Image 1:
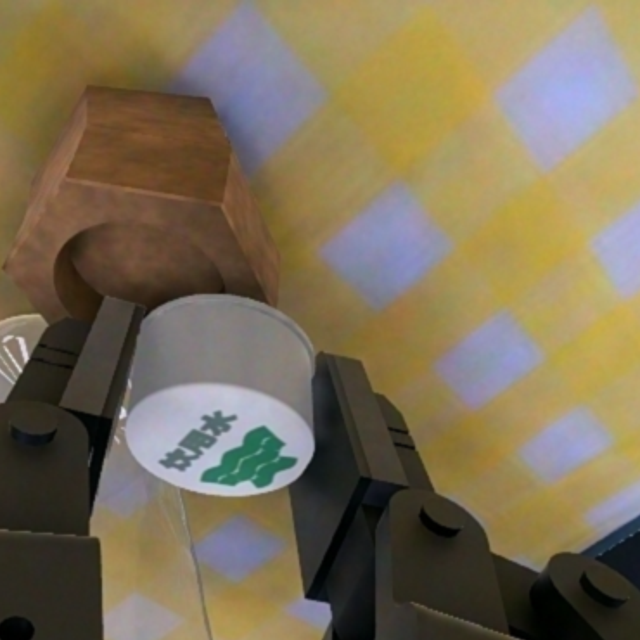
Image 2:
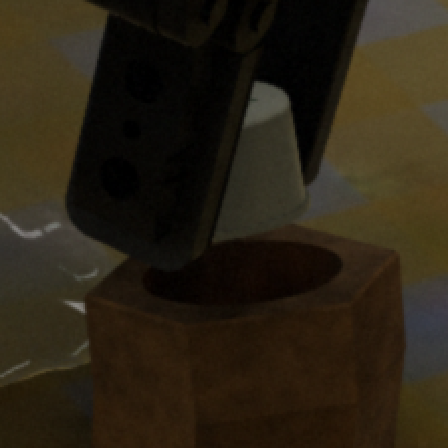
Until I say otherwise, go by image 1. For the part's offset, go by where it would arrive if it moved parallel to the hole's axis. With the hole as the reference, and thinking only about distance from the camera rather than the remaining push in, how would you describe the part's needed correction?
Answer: Further from the camera
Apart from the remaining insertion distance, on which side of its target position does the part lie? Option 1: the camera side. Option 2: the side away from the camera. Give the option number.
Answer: 1
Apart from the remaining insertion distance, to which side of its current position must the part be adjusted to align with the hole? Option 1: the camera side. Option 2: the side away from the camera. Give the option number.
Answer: 2
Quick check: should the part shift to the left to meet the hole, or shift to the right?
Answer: It should shift to the left.
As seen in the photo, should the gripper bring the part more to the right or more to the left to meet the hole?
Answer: It should bring it more to the left.
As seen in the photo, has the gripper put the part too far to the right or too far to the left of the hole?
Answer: It has put it too far to the right.
